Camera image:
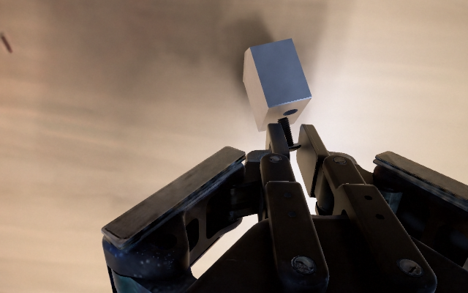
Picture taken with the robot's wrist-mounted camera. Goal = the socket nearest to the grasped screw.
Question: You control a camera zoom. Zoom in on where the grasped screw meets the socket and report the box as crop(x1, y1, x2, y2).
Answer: crop(250, 70, 350, 170)
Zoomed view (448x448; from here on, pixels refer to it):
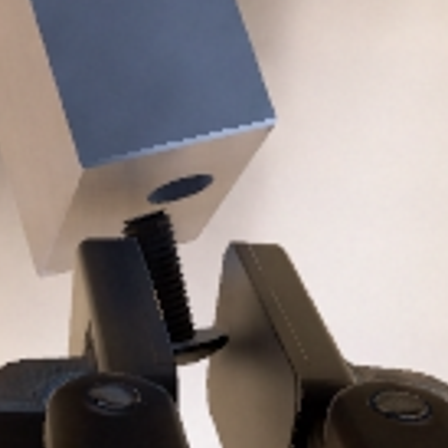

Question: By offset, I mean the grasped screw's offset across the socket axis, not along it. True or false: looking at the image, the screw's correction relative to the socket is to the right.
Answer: True

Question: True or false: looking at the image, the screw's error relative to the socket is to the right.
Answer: False

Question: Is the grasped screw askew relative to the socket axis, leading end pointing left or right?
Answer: right

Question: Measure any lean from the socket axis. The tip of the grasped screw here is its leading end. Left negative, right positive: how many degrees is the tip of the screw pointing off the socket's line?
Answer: 5°

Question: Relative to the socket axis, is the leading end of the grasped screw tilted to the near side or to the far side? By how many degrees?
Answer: near side, 18°

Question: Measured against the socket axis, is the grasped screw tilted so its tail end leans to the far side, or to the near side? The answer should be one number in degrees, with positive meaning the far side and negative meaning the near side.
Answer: +18

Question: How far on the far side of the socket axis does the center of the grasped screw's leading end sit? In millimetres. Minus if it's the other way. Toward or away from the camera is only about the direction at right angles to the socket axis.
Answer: -5.4

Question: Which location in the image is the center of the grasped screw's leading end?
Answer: [144, 214]

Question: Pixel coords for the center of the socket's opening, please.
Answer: [180, 189]

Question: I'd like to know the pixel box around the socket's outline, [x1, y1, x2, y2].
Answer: [146, 174, 214, 203]

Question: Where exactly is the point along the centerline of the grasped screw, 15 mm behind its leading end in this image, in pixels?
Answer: [171, 337]

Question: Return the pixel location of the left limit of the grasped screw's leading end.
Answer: [118, 220]

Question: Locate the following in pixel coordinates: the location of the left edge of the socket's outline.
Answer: [146, 200]

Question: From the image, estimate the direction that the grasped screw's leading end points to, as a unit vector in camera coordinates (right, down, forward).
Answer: [-0.23, -0.97, -0.10]

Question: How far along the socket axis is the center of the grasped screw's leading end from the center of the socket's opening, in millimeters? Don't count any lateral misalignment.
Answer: 3.1 mm

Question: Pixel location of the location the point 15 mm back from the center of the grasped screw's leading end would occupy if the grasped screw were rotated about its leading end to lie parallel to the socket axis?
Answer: [181, 333]

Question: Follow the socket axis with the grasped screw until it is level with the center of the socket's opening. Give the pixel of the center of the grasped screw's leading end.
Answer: [136, 190]
